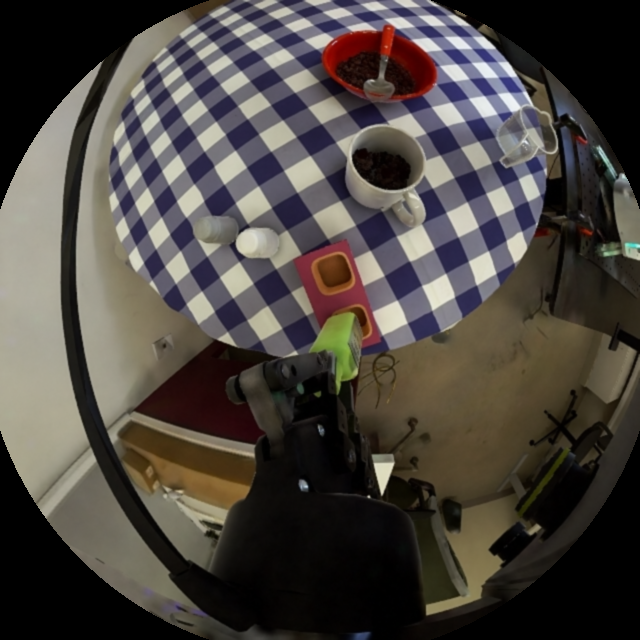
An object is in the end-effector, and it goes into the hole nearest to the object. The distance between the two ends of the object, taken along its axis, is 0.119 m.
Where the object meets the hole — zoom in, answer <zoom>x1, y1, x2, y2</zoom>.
<zoom>280, 280, 380, 380</zoom>
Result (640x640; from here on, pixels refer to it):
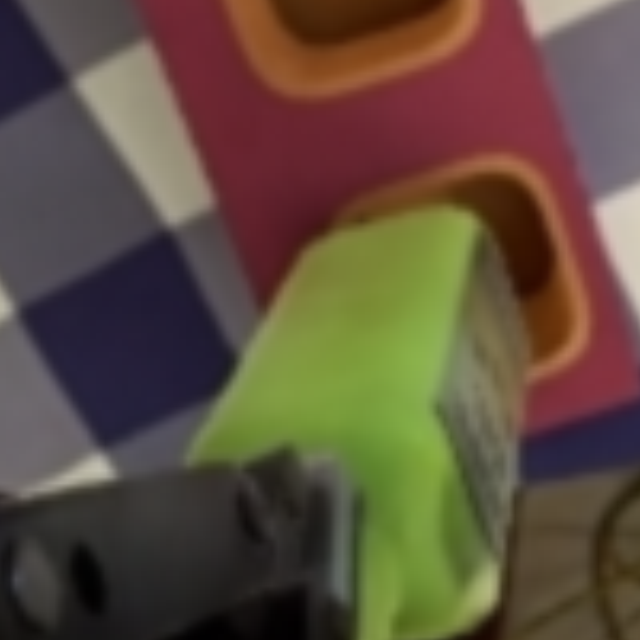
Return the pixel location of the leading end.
(414, 313)
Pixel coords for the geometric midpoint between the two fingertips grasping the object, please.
(328, 593)
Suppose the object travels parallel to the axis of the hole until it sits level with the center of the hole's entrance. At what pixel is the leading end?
(414, 293)
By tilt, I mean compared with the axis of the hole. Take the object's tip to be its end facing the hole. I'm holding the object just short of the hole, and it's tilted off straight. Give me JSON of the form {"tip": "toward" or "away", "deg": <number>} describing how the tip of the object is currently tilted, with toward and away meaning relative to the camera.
{"tip": "toward", "deg": 4}
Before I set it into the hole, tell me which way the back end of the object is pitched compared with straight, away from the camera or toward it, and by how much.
Away from the camera by 4°
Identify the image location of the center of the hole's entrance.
(460, 286)
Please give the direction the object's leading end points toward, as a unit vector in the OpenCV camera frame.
[0.23, -0.37, 0.90]
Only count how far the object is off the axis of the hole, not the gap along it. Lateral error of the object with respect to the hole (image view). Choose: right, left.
Left
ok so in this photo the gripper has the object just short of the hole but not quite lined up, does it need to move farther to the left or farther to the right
farther to the right
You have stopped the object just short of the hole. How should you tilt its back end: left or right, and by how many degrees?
Right, 8°
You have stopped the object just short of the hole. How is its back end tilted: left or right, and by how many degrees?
Left, 8°
